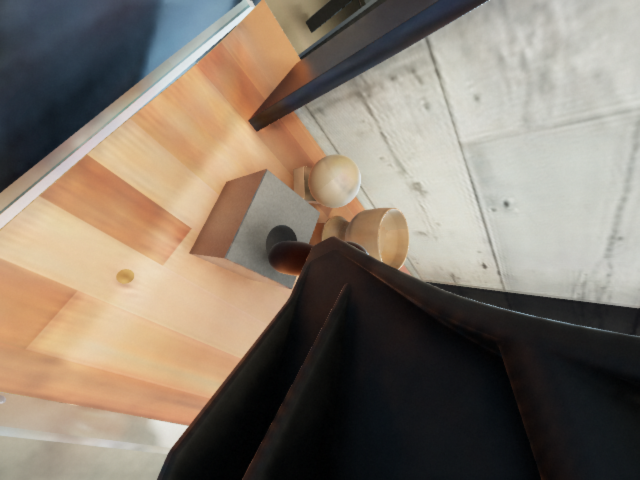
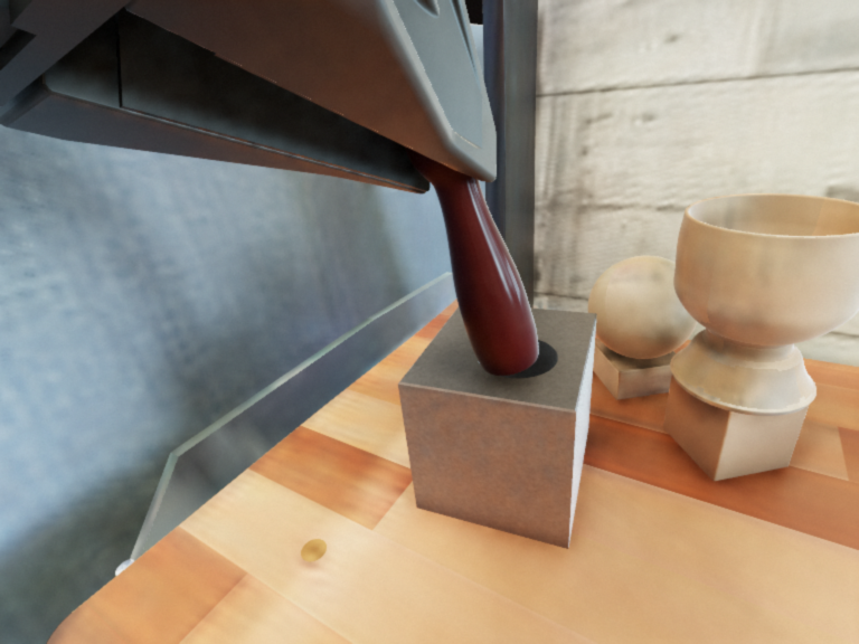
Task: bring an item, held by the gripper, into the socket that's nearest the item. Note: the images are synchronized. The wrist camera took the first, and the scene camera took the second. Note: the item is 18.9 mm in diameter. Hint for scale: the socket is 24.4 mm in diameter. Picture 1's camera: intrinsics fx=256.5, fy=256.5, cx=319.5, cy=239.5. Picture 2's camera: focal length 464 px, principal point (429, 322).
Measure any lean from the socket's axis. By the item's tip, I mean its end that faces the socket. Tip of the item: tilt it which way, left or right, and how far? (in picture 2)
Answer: 13° to the left
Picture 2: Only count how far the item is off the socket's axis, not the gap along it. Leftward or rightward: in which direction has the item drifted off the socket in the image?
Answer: Leftward
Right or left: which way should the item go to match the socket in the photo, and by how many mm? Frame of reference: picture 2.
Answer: Right, 2 mm
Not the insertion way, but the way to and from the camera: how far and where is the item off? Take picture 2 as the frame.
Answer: 8 mm too close to the camera
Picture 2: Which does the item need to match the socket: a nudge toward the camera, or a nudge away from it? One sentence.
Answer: It needs a nudge away from the camera.
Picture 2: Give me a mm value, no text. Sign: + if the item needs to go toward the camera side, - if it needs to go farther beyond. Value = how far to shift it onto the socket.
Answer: -8
